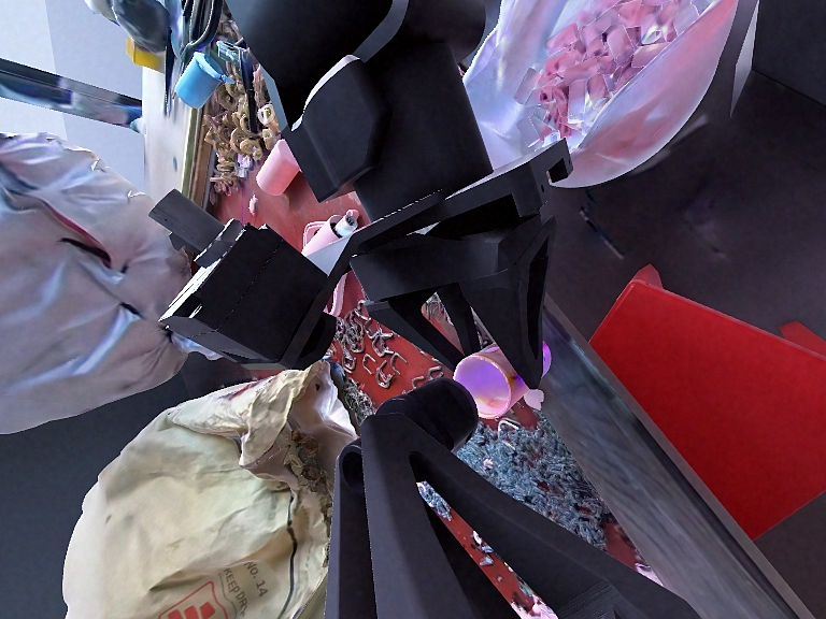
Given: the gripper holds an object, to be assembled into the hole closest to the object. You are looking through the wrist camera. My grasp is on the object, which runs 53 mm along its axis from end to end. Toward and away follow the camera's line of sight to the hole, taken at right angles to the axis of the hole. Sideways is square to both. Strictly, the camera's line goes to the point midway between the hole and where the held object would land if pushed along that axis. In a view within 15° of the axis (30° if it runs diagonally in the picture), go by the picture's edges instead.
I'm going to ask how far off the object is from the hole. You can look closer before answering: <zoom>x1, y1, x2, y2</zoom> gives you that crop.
<zoom>270, 210, 560, 500</zoom>
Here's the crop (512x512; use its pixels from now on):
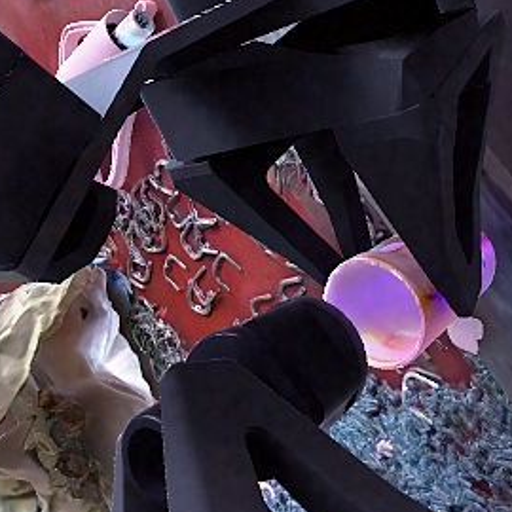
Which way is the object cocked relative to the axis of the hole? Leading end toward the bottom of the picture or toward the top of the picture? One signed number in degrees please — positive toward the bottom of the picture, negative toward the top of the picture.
1
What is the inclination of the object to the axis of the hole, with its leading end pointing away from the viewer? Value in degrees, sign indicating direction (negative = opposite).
10
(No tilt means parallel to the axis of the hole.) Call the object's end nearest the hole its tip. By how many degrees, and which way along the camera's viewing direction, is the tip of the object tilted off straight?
10° away from the camera
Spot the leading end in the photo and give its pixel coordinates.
(312, 354)
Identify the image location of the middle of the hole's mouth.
(371, 314)
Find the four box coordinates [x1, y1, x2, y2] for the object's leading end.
[263, 295, 369, 414]
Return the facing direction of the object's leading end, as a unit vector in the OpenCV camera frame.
[0.55, -0.03, 0.84]
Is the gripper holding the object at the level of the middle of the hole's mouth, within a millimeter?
No
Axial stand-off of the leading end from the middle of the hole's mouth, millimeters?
28.8 mm
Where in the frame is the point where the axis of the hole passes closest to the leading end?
(311, 356)
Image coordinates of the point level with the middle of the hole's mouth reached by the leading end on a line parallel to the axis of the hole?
(372, 312)
